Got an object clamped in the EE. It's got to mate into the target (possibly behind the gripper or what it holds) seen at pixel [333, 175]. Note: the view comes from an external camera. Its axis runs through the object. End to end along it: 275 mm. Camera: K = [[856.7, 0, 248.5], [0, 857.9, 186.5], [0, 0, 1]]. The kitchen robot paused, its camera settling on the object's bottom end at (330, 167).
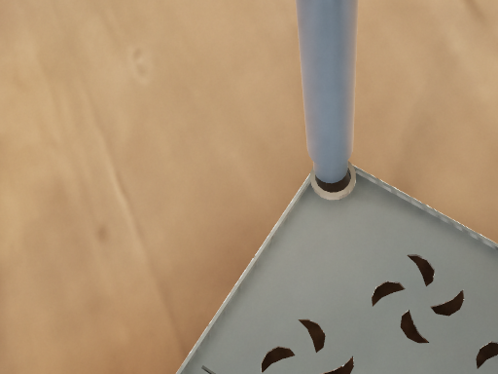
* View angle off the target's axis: 23 degrees
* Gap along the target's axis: 0.5 mm
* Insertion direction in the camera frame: [0.11, 0.37, 0.92]
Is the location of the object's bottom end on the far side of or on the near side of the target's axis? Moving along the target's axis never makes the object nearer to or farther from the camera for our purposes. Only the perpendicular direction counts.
Far side
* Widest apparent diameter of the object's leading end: 34 px
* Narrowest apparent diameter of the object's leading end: 31 px
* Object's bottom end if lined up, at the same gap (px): (332, 175)
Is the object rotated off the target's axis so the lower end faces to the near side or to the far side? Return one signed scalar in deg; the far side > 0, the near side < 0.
0
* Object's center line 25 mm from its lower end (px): (330, 137)
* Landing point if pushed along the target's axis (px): (330, 168)
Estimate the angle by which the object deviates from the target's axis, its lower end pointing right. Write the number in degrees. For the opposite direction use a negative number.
-1
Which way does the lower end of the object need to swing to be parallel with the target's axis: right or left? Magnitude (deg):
1 degree right
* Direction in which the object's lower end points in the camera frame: [0.10, 0.38, 0.92]
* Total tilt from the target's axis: 1 degree
